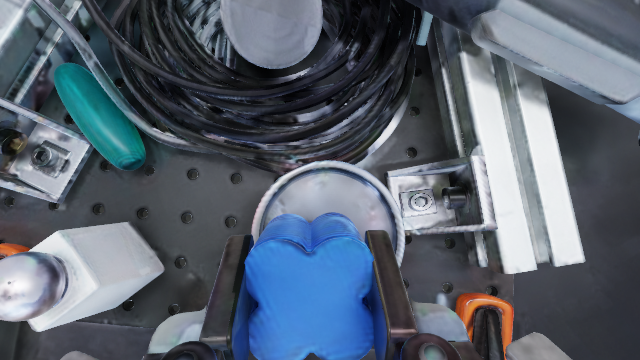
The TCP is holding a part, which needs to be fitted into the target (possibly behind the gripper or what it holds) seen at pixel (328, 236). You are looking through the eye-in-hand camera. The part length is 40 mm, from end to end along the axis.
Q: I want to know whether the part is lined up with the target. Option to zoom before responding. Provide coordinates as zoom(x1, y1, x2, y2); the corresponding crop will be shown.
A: zoom(120, 20, 460, 360)
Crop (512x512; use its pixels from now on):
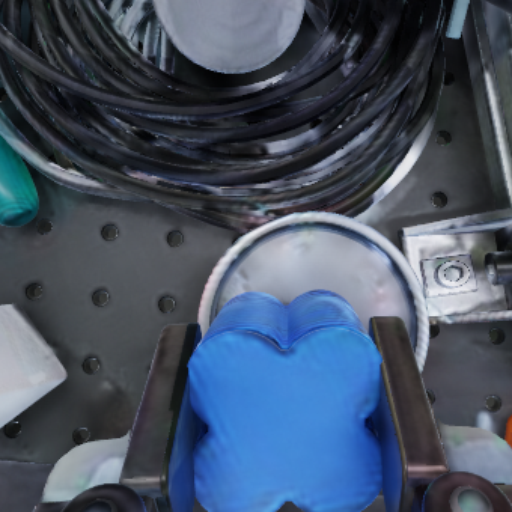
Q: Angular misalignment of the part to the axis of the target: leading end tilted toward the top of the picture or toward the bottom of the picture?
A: up
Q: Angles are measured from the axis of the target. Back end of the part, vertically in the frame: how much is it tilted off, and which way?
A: 10°, down
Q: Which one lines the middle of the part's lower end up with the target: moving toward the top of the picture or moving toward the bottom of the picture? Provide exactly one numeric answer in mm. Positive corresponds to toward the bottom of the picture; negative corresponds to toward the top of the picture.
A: -8.3
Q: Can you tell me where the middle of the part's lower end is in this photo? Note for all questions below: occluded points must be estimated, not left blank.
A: x=287, y=360
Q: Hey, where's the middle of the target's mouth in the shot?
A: x=313, y=326
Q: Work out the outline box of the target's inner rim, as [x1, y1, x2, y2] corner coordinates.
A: [210, 223, 416, 432]
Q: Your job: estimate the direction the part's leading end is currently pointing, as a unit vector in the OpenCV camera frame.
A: [-0.02, -0.07, 1.00]
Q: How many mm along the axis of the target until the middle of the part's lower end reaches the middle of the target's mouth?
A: Unclear when looking along the axis: about 0 to 11 mm. A side view would settle it.
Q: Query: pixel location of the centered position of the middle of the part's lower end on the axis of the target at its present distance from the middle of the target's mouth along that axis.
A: x=315, y=327
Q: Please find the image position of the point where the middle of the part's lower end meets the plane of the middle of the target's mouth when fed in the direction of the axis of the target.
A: x=287, y=356
